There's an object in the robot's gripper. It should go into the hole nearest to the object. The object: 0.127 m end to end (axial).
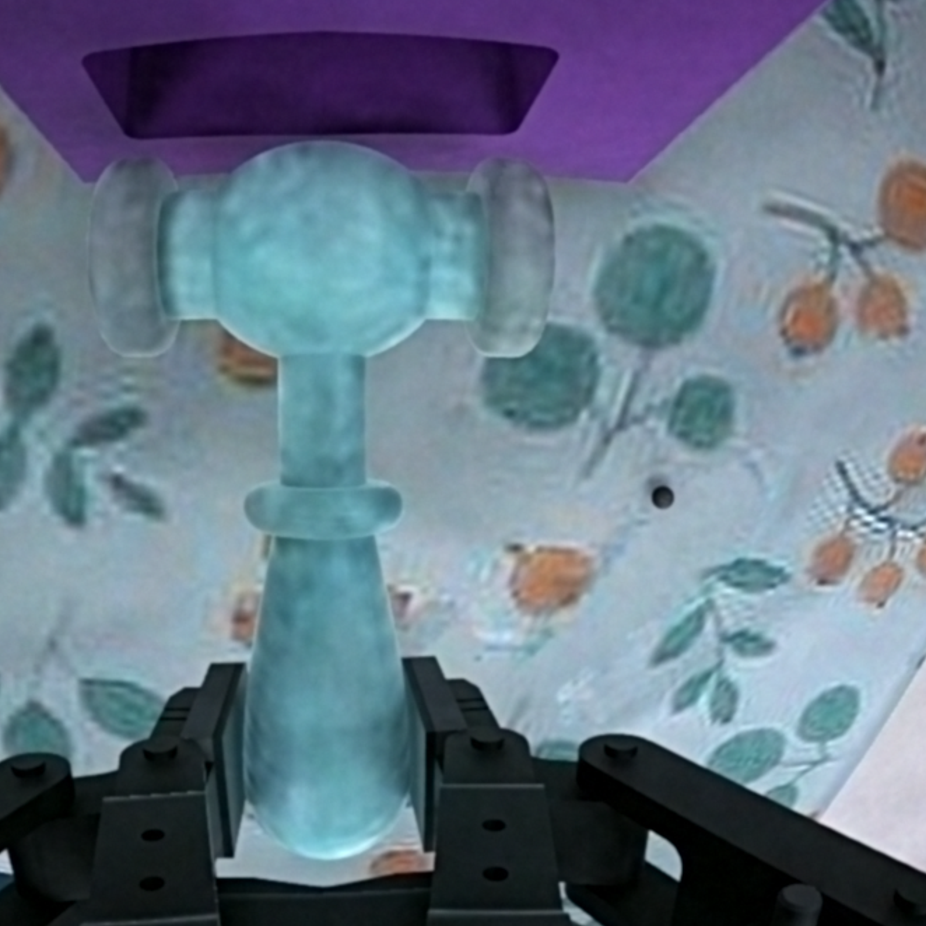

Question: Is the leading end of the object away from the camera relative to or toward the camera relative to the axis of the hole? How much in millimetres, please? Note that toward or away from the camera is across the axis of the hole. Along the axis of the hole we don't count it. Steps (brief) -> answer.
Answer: Leading end at [321, 146], hole at [320, 89]
Gap along the axis ≈ 8.2 mm
Pushed straight in, it lands at [321, 104]
Its miss has a component of 14.7 px away from the camera
Scale that way ≈ 2.56 px/mm
Offset = 14.7 / 2.56 = 5.7 mm
=> 5.7 mm away

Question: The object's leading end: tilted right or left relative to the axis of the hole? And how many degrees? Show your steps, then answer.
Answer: Leading end at [321, 146]
50 mm back along its center line: [321, 439]
If it were straight, that would be at [324, 439]
The difference has a component of 2.9 px left
At about 6.14 px/mm, that's 2.9 / 6.14 = 0.5 mm
Its tail end leans asin(0.5 / 50) = 1° that way, so its leading end points right
=> 1° right

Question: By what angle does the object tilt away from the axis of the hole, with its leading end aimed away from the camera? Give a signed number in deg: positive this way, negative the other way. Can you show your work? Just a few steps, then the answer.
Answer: If it were straight, the object would be seen about 67° from end-on
It's seen about 72° from end-on
Its tail end leans 72 - 67 = 5° away from the camera, so its leading end points toward the camera
=> -5

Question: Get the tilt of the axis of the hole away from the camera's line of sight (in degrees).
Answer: 63

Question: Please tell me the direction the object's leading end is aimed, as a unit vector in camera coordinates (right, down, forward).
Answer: [0.00, -0.99, -0.15]

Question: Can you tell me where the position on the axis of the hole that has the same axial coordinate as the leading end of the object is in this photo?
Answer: [320, 133]
